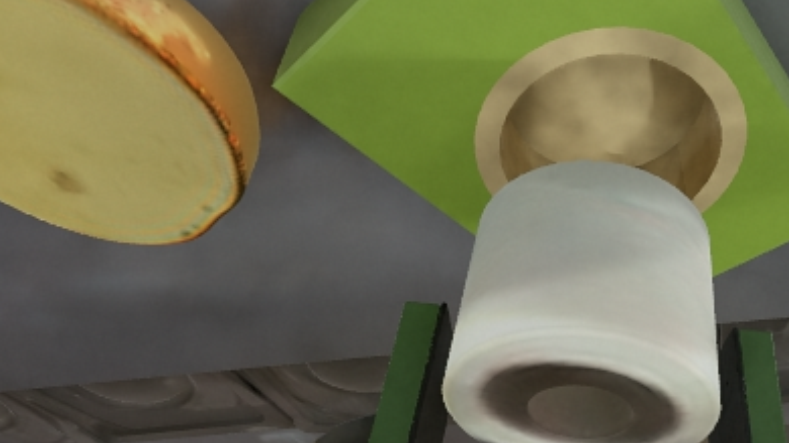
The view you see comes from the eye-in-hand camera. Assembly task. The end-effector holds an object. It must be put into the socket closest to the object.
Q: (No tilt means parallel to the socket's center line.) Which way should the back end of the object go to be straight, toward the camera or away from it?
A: Away from the camera, by 1.9°.
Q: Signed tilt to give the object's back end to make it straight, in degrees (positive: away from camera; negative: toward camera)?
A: +1.9°
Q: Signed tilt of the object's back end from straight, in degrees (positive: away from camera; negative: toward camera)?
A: -1.9°
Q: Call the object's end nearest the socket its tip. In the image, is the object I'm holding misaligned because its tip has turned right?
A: Yes
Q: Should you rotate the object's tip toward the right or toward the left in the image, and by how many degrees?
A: Toward the left, 5.4°
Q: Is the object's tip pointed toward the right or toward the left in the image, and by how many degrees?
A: Toward the right, 5.4°
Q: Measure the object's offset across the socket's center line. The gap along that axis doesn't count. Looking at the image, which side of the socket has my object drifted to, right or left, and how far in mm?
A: Left, 6 mm
